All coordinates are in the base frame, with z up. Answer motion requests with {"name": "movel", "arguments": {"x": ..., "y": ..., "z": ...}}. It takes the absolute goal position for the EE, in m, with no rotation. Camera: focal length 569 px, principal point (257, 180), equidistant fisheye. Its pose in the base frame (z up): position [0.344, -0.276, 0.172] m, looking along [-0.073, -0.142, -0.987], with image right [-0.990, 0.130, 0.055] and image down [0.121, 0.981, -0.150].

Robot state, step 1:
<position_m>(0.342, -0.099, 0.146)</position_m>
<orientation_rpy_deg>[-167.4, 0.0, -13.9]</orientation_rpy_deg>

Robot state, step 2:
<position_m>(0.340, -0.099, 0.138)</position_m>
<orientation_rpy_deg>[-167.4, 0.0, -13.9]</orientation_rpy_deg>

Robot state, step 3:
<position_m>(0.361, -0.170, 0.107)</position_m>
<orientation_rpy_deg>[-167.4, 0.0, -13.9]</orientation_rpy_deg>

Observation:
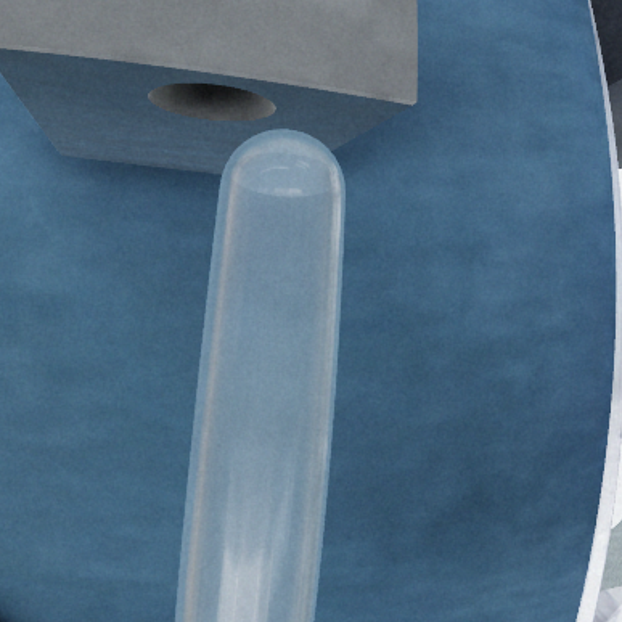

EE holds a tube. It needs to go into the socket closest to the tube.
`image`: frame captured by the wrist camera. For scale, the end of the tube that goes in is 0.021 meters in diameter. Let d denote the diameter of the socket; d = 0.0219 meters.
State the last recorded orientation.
[-167.4, 0.0, -13.9]

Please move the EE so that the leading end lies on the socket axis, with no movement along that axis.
{"name": "movel", "arguments": {"x": 0.374, "y": -0.173, "z": 0.110}}

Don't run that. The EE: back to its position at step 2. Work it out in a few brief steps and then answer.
Now at (0.361, -0.170, 0.107)
Move by (-0.021, 0.071, 0.031)
x: 0.361 - 0.021 = 0.340
y: -0.170 + 0.071 = -0.099
z: 0.107 + 0.031 = 0.138
Answer: {"name": "movel", "arguments": {"x": 0.340, "y": -0.099, "z": 0.138}}
